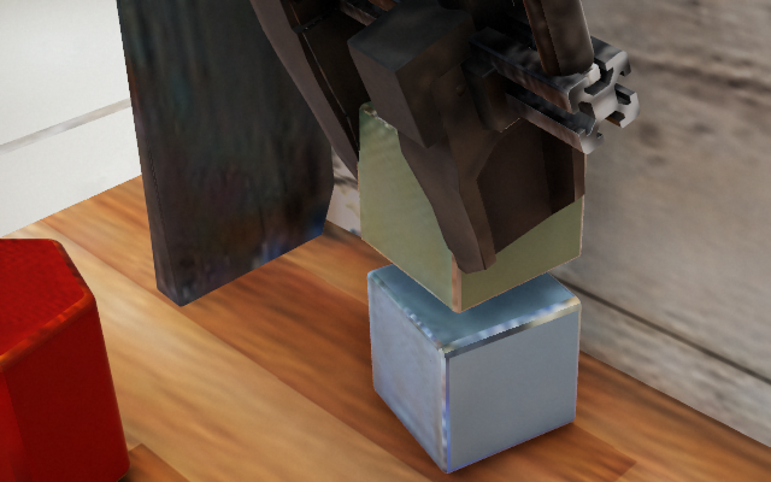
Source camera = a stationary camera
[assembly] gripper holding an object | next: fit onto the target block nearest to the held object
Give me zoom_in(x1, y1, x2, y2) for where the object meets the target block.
zoom_in(290, 70, 670, 450)
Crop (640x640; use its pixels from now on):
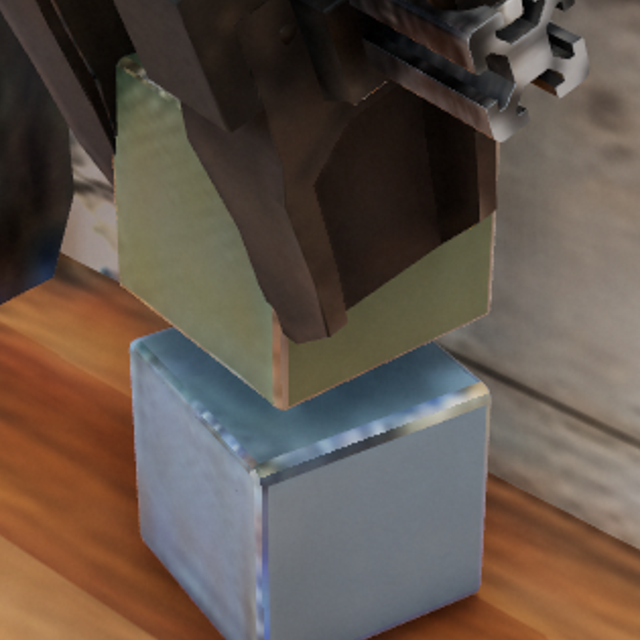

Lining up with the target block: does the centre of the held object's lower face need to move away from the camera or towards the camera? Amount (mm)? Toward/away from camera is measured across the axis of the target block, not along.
towards, 4 mm

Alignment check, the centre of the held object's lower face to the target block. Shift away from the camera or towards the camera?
towards

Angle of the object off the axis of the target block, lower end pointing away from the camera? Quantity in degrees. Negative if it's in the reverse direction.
1

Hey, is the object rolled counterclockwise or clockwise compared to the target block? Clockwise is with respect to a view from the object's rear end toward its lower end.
counterclockwise

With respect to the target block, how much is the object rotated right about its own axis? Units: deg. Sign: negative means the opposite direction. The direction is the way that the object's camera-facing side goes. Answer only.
7

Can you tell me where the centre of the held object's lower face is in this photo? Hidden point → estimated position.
(303, 300)

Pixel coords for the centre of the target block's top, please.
(305, 361)

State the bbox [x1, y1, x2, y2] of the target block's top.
[124, 261, 496, 476]

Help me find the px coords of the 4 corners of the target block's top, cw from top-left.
(124, 336), (347, 261), (496, 387), (257, 476)

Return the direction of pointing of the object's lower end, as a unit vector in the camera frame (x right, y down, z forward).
[0.04, 0.83, 0.55]

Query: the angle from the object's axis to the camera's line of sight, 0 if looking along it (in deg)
56 degrees

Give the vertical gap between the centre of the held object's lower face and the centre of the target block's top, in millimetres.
5 mm

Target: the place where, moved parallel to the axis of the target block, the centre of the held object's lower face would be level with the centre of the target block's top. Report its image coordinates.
(303, 340)
